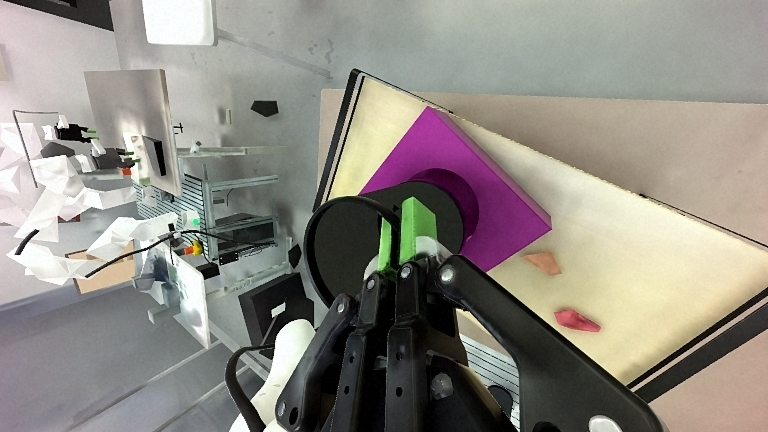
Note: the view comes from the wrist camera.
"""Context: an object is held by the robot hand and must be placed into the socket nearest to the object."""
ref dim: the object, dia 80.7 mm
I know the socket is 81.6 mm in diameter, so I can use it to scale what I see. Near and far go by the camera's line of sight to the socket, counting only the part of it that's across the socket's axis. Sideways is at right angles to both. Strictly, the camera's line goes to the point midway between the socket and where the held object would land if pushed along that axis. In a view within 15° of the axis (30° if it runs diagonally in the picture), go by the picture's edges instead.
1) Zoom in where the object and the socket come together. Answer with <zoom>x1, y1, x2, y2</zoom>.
<zoom>280, 130, 480, 330</zoom>
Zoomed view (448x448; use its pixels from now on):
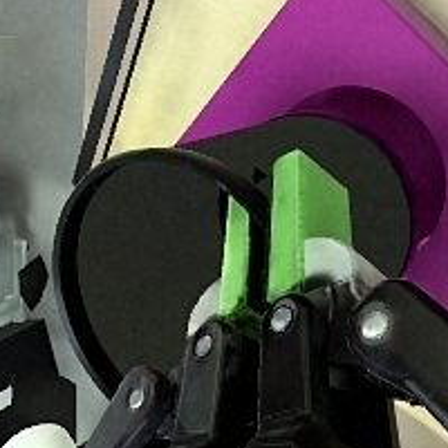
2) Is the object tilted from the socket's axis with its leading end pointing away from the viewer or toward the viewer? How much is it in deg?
0 degrees
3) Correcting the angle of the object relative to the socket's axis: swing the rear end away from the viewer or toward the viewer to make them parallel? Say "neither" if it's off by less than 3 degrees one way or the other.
neither
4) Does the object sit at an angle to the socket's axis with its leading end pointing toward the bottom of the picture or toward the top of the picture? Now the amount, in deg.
up, 1 degree
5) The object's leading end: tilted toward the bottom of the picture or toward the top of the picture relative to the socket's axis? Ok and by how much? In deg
up, 1 degree
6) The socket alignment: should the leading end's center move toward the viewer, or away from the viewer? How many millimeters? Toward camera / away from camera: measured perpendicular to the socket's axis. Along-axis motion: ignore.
toward, 5 mm
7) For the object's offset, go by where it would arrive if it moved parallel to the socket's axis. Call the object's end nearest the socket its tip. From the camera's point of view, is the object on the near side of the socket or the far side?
The far side.
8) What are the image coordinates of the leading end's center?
(315, 213)
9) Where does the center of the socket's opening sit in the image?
(347, 181)
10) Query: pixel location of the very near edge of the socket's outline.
(431, 133)
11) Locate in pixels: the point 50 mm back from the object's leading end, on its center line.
(254, 250)
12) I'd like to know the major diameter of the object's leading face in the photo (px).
208 px
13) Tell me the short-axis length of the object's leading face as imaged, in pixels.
185 px
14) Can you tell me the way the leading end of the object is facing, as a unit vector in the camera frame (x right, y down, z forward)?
[0.51, -0.21, 0.83]
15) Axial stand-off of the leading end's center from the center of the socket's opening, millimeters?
30 mm
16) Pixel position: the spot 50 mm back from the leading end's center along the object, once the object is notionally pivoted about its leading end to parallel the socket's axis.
(253, 249)
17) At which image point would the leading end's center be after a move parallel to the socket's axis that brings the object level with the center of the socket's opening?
(343, 197)
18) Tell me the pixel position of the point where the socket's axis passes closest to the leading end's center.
(319, 196)
